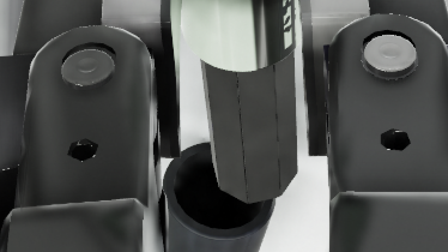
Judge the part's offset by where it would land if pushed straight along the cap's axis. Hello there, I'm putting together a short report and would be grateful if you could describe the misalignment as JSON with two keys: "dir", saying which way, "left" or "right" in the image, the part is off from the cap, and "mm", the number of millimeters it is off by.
{"dir": "right", "mm": 5}
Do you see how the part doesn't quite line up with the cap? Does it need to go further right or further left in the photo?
It needs to go further left.
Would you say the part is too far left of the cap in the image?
No
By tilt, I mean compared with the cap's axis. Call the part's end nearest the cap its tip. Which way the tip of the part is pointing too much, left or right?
It points too much to the right.
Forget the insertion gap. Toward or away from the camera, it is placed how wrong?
Too far away from the camera
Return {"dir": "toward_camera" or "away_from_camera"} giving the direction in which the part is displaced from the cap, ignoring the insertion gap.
{"dir": "away_from_camera"}
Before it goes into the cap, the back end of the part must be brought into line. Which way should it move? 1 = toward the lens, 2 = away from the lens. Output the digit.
2
